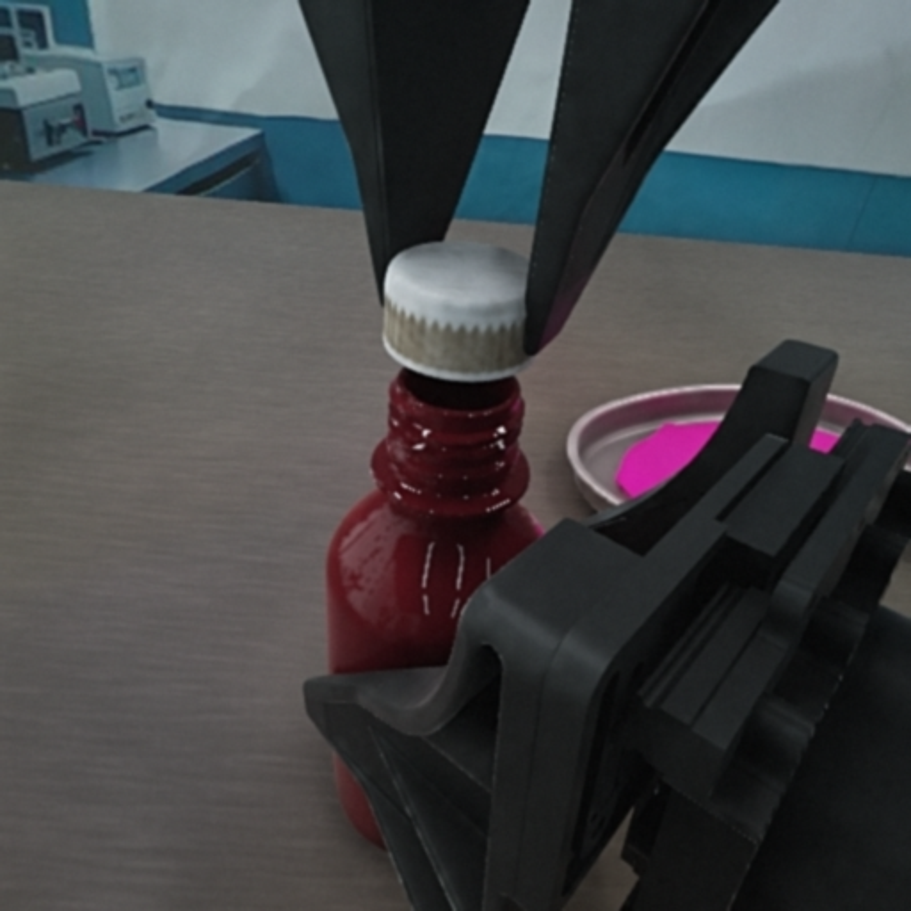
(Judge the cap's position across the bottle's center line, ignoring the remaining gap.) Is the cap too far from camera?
Yes
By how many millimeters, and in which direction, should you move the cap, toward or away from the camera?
5.3 mm toward the camera
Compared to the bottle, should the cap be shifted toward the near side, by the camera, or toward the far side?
Toward the near side, 5.3 mm.
